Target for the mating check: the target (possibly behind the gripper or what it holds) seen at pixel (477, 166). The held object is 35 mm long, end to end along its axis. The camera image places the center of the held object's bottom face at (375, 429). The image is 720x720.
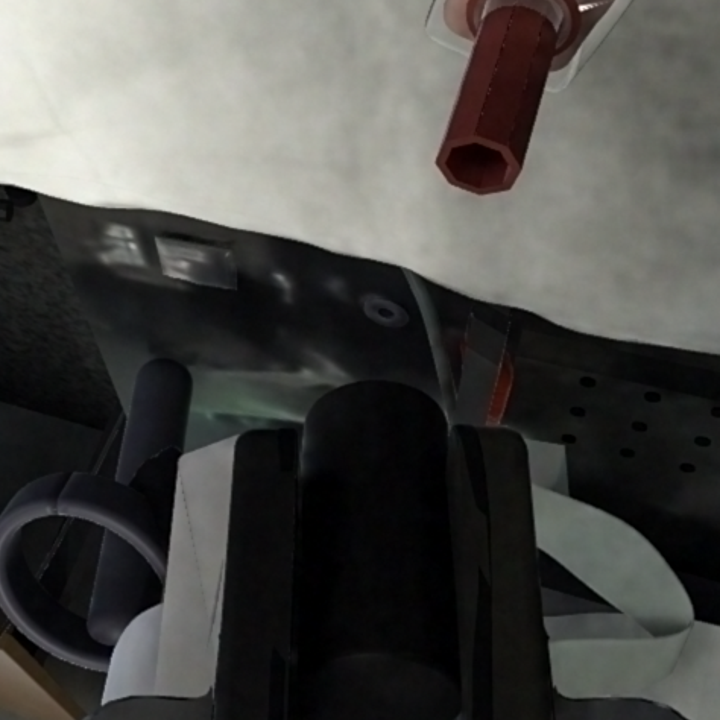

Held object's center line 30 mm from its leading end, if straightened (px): (297, 675)
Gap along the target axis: 50.5 mm
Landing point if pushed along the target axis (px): (473, 118)

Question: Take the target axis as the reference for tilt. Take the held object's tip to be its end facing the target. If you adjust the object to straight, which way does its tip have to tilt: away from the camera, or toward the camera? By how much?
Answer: Toward the camera, 18 degrees

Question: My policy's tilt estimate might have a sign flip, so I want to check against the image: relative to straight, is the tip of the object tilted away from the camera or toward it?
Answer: The tip is tilted away from the camera.

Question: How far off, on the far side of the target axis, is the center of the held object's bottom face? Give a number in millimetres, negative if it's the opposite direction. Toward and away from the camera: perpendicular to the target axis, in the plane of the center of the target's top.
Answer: -9.3

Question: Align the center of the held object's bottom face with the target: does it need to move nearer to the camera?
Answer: No
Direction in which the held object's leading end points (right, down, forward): [0.08, -0.69, 0.72]
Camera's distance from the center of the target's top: 16.1 cm

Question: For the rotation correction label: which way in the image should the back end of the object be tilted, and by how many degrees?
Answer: Left, 13°

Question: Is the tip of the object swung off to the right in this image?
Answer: No.

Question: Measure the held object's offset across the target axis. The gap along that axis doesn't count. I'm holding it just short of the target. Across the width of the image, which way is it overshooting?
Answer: To the left.

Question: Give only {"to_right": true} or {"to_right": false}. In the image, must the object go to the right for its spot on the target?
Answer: {"to_right": true}
